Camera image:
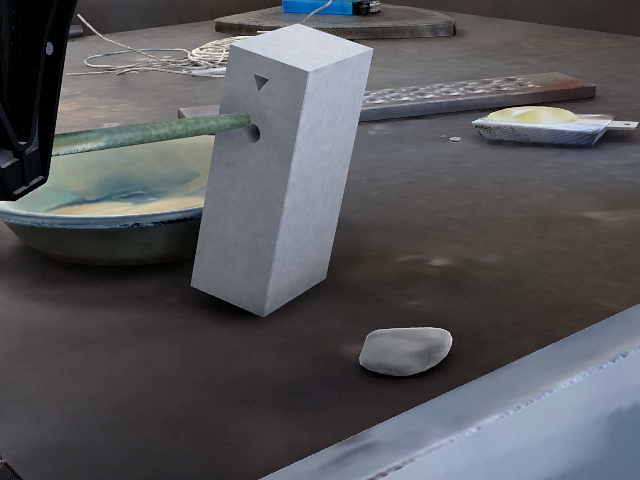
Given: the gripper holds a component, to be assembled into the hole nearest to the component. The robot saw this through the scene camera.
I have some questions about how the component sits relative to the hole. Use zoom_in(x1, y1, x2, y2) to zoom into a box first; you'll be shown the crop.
zoom_in(190, 70, 290, 170)
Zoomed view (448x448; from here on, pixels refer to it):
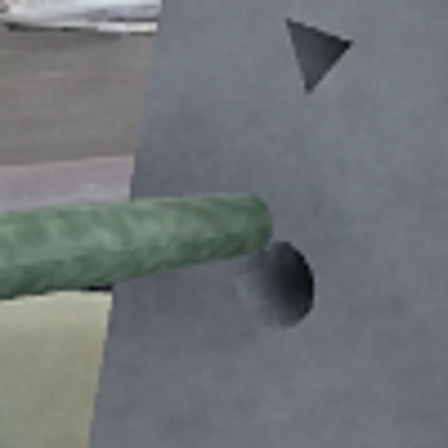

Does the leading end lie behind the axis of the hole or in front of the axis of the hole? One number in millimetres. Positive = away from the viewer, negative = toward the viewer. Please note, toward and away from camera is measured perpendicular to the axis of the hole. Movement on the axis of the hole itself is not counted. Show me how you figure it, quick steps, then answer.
Leading end at x=254, y=222, hole at x=274, y=283
Gap along the axis ≈ 3.1 mm
Pushed straight in, it lands at x=281, y=212
Its miss has a component of 32.0 px toward the viewer
Scale that way ≈ 13.15 px/mm
Offset = 32.0 / 13.15 = 2.4 mm
Answer: -2.4

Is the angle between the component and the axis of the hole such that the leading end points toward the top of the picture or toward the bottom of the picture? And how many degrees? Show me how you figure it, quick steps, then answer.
Leading end at x=254, y=222
20 mm back along its center line: x=74, y=246
If it were straight, that would be at x=79, y=290
The difference has a component of 42.7 px toward the top of the picture
At about 16.83 px/mm, that's 42.7 / 16.83 = 2.5 mm
Its back end leans asin(2.5 / 20) = 7° that way, so its leading end points toward the bottom of the picture
Answer: Down, 7 degrees

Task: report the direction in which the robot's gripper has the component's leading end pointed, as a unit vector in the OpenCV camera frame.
[0.49, -0.15, 0.86]
